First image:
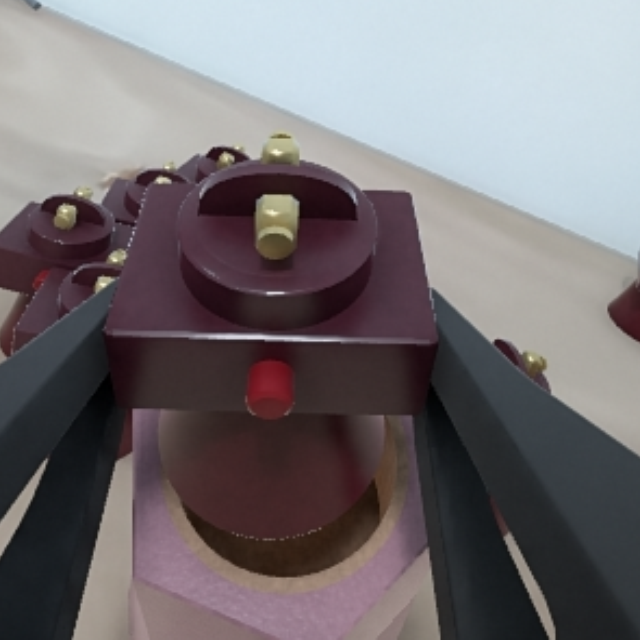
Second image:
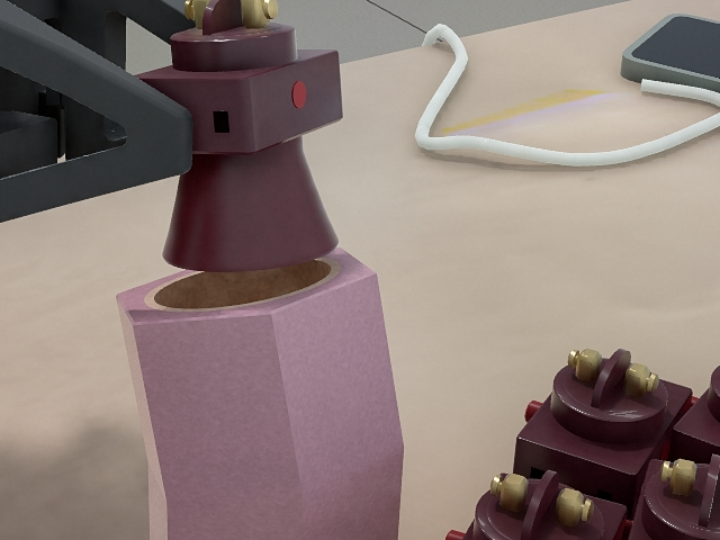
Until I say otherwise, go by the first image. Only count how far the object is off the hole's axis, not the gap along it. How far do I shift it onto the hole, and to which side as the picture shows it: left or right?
3.2 mm to the right
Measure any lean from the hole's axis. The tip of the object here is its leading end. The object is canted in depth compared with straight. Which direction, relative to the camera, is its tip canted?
Toward the camera
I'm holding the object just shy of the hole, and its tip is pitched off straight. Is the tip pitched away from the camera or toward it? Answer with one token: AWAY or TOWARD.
TOWARD
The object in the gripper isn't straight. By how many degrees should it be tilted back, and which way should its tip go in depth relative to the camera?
5.0°, tip away from the camera
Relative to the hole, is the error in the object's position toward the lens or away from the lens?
Away from the lens
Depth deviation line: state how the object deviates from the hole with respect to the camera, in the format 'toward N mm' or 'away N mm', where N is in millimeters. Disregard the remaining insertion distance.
away 1.9 mm
